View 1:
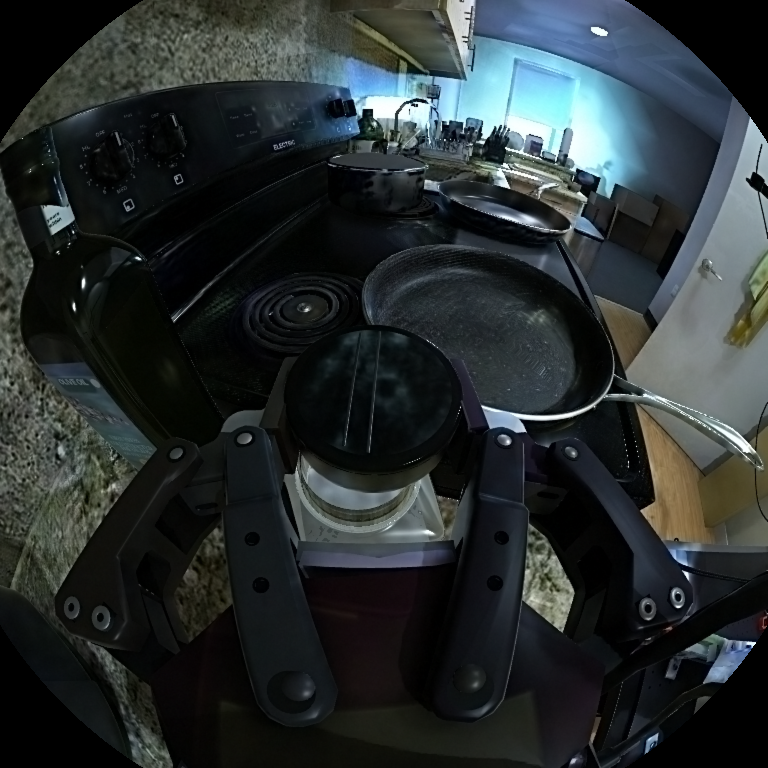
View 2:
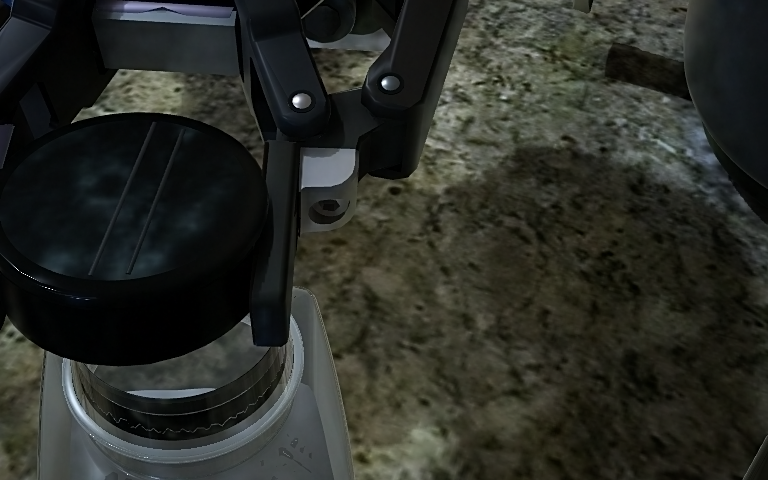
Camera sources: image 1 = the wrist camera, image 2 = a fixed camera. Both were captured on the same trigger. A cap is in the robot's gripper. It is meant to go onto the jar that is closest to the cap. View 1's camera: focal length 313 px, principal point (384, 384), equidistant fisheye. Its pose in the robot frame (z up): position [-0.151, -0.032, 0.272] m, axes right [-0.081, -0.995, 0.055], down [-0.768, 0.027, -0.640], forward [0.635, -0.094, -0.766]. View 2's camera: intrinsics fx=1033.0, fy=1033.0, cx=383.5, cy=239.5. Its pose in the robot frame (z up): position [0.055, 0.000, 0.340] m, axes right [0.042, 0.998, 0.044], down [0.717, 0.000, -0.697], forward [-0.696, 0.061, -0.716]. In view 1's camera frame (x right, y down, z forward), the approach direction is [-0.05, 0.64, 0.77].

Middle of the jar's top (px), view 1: (357, 454)
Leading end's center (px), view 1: (372, 418)
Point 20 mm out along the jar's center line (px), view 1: (356, 427)
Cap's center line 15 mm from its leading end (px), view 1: (373, 392)
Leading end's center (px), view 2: (137, 264)
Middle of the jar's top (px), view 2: (177, 313)
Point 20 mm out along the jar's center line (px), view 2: (168, 251)
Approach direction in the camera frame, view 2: [-0.04, 0.70, 0.72]
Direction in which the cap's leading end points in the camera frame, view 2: [-0.05, 0.72, 0.69]
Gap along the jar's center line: 20.0 mm
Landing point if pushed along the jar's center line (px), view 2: (149, 326)
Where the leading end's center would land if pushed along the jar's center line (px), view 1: (371, 445)
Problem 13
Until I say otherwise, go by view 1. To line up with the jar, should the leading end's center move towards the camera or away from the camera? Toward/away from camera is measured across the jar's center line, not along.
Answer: Towards
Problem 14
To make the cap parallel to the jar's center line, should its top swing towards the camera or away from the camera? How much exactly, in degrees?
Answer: Away, 2 deg
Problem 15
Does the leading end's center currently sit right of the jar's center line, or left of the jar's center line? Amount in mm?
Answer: Right, 5.7 mm
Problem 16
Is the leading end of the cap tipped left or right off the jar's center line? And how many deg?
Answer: 0 deg
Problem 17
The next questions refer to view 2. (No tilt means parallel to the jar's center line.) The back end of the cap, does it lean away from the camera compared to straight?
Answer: Yes
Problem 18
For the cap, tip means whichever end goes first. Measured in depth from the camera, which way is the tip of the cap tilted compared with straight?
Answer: Toward the camera
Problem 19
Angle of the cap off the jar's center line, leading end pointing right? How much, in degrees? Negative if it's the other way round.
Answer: -1
